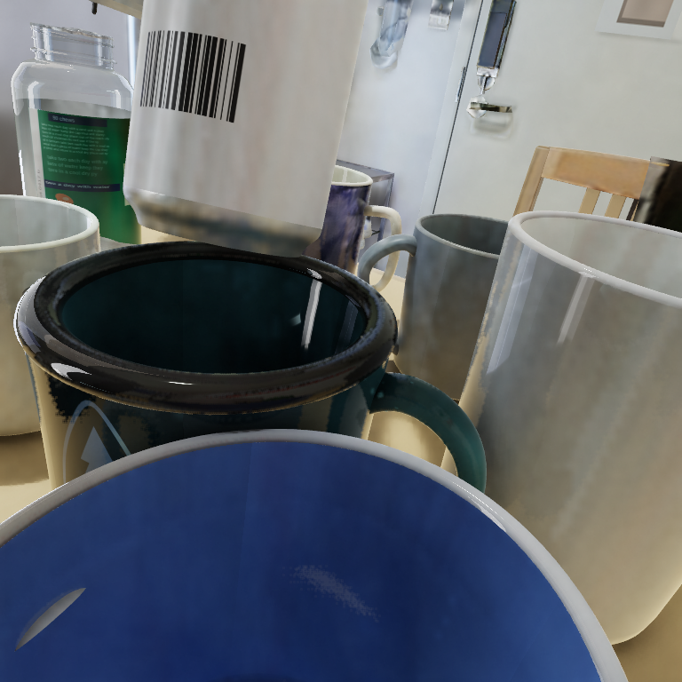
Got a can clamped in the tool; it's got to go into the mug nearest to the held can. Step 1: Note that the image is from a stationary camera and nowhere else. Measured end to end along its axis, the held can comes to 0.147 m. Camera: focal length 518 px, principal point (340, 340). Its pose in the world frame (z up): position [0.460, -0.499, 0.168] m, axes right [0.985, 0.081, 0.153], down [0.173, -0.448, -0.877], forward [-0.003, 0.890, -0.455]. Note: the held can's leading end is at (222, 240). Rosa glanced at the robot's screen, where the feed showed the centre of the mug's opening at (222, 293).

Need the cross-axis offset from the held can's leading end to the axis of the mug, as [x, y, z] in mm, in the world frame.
[1.7, -3.5, 0.0]
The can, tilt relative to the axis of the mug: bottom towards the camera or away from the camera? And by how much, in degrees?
14 deg towards
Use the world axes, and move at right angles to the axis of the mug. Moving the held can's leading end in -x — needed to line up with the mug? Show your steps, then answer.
Move right ≈ 0.7 mm, along [0.97, 0.26, 0.00]
Move away from the camera ≈ -3.8 mm, along [-0.26, 0.97, 0.00]
x: 0.7 × 0.97 + -3.8 × -0.26 = 1.7 mm
Answer: no
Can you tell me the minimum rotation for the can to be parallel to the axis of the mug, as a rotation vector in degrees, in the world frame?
[15, -3, 0]
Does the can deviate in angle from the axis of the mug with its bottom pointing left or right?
left
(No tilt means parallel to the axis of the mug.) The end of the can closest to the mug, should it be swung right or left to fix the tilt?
It should be swung right.
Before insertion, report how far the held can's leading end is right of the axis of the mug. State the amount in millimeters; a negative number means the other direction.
-0.7
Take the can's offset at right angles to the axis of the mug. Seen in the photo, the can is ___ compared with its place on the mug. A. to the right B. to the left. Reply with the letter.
B
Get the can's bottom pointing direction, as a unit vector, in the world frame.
[-0.05, -0.26, -0.96]
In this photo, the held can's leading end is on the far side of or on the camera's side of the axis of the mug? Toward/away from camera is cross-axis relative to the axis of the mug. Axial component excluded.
far side
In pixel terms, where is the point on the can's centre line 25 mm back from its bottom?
(237, 149)
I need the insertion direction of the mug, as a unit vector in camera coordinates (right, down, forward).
[-0.15, 0.88, 0.46]
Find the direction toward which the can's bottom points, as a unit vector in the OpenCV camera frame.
[-0.21, 0.95, 0.21]
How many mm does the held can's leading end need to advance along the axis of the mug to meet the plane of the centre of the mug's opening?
14.7 mm
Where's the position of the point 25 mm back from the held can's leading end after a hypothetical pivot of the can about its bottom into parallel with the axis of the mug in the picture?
(227, 147)
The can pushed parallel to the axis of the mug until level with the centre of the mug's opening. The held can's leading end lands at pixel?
(220, 288)
